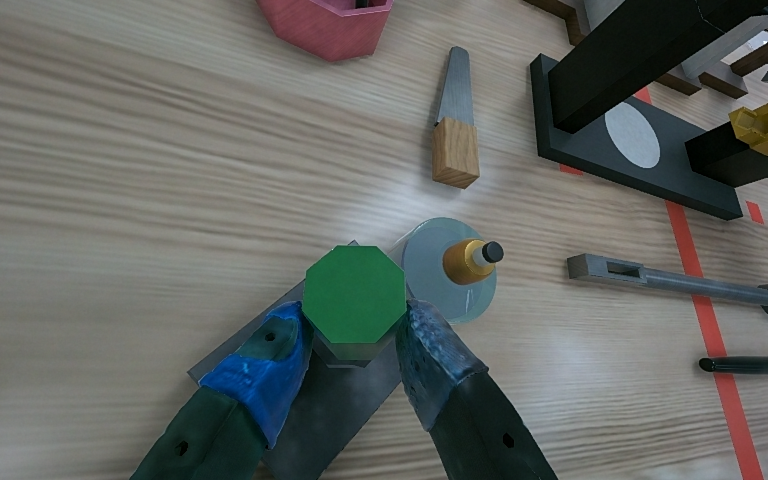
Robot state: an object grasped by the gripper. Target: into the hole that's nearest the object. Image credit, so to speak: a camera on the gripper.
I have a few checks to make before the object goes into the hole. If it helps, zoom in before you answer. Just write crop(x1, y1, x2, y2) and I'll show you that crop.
crop(260, 220, 460, 420)
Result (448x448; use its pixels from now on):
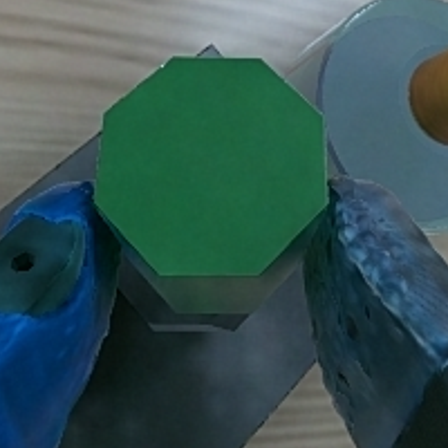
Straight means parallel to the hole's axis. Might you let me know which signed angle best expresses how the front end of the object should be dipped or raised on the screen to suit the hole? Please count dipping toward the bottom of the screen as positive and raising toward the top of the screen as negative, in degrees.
-10°
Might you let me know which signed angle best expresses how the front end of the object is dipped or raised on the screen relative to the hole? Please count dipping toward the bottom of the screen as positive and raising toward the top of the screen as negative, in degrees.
+10°
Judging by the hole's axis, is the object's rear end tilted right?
No
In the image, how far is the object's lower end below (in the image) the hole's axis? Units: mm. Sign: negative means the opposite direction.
-0.2
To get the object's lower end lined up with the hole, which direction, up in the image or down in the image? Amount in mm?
Down, 0.2 mm
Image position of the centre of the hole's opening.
(201,228)
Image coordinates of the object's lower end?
(218,223)
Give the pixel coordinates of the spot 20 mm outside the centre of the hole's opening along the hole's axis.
(241,219)
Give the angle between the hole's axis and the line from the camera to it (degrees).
15°
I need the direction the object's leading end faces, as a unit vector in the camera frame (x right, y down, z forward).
[-0.06, 0.47, 0.88]
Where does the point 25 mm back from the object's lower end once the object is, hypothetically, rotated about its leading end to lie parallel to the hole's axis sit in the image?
(280,208)
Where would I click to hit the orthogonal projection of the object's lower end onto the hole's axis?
(218,224)
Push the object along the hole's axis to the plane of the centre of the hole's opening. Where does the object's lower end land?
(201,226)
